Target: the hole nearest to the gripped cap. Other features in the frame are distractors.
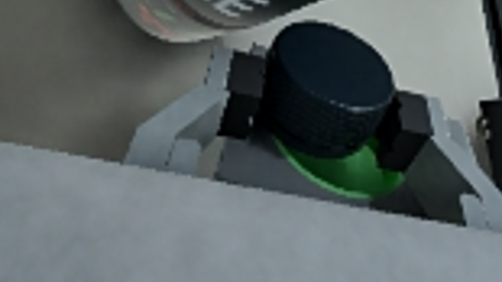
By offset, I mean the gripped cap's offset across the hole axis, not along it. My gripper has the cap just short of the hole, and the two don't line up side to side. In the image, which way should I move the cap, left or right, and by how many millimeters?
Right, 11.1 mm
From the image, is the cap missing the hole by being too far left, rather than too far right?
Yes
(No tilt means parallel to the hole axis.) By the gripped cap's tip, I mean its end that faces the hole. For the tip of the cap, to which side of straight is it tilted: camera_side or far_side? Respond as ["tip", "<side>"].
["tip", "far_side"]
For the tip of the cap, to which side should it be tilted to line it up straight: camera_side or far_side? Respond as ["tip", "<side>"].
["tip", "camera_side"]
